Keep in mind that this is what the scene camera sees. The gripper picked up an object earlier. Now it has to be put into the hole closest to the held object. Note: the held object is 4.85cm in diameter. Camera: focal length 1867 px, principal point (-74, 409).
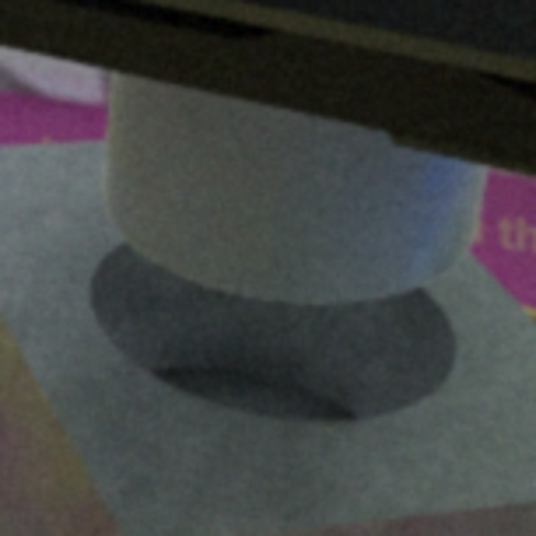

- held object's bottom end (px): (285, 210)
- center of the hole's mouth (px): (272, 313)
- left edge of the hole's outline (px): (92, 275)
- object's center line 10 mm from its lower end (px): (295, 142)
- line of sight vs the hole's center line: 59 degrees
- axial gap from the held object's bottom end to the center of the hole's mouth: 13.9 mm
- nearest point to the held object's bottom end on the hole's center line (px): (292, 223)
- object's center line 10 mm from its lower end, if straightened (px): (300, 142)
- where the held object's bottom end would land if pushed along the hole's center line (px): (265, 300)
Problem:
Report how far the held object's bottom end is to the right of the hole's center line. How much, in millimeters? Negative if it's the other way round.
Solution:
-1.2
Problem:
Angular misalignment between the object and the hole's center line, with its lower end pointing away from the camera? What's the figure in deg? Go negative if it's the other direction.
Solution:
+1
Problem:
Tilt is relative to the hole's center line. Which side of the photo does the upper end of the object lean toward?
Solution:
The left.
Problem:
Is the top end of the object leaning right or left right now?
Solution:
Left
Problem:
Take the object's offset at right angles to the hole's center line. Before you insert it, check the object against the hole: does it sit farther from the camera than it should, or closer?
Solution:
Farther
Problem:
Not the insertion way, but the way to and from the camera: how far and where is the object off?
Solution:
3.0 mm too far from the camera
